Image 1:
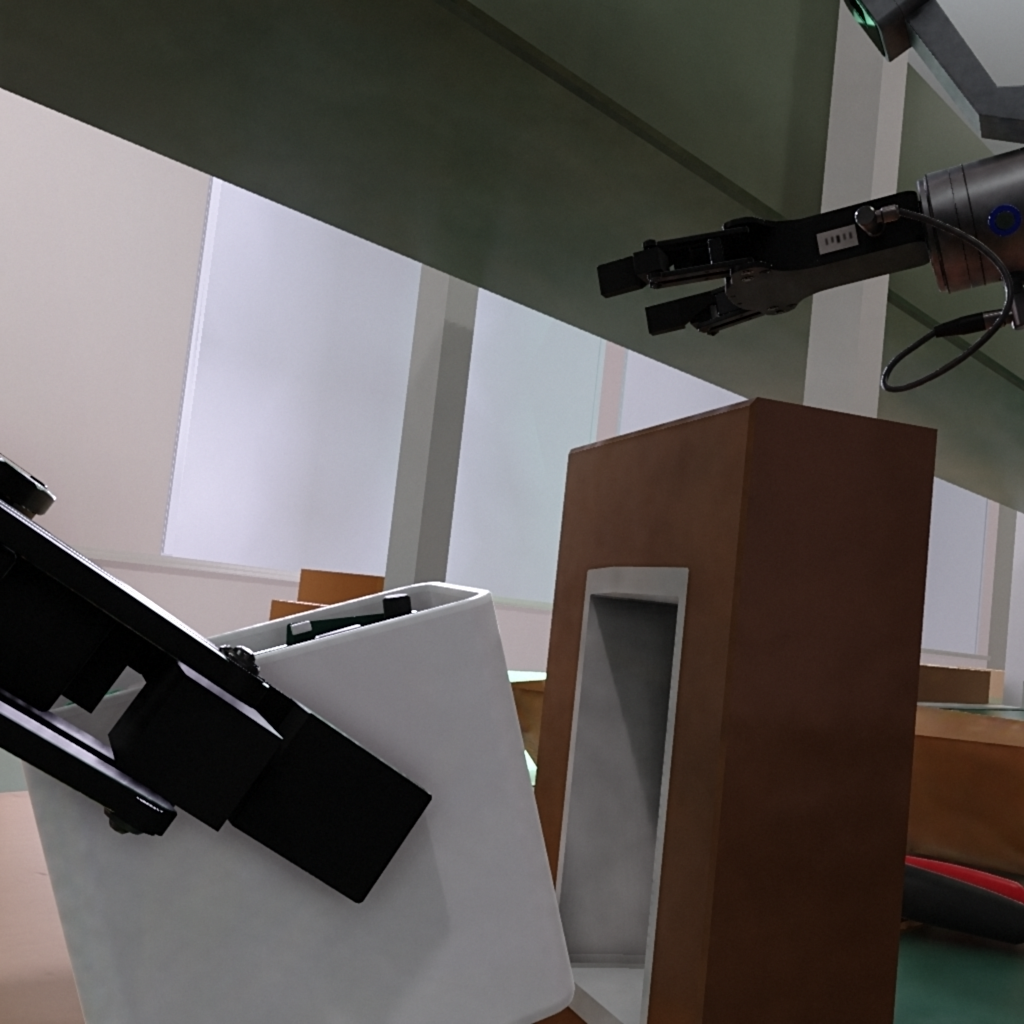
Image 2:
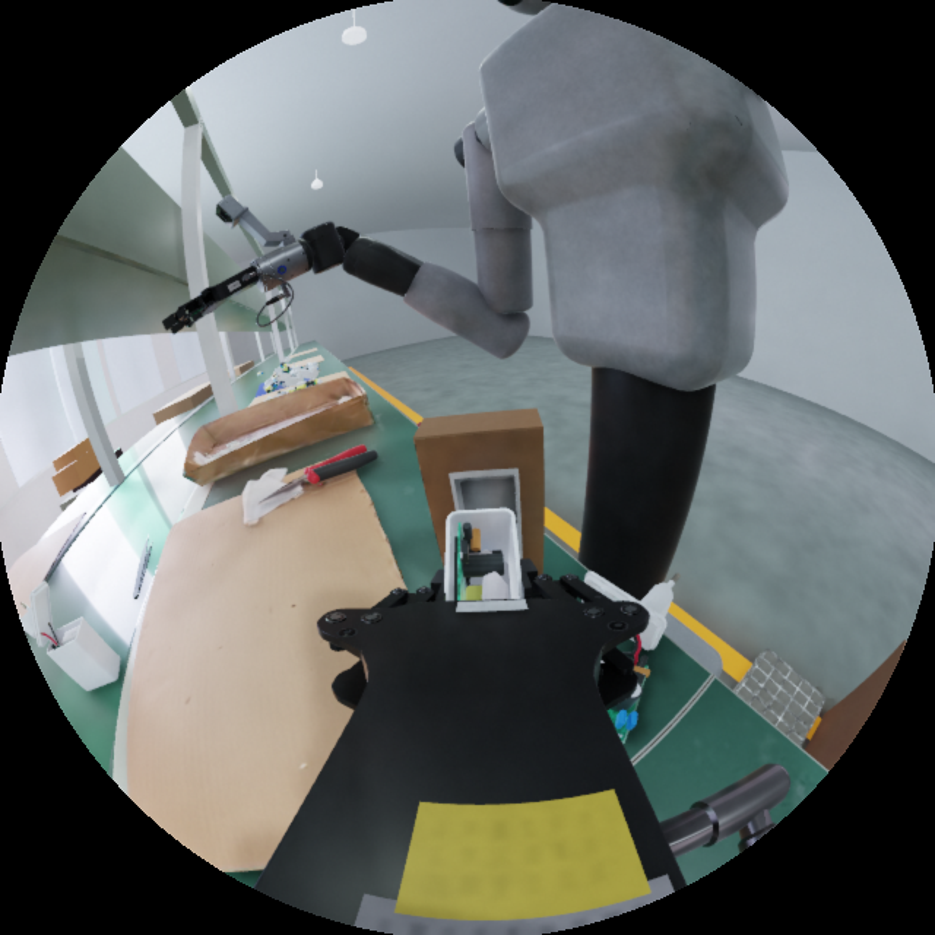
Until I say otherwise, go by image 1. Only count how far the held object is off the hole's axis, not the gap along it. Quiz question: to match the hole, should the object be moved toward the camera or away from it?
Toward it
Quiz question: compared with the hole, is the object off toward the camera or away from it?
Away from it
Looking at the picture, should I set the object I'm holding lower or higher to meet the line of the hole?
lower
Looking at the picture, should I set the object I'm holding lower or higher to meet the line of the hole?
lower
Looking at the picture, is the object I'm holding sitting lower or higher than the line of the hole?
higher
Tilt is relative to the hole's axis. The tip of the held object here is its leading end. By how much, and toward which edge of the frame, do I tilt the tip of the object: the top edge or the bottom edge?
20.3° toward the bottom edge
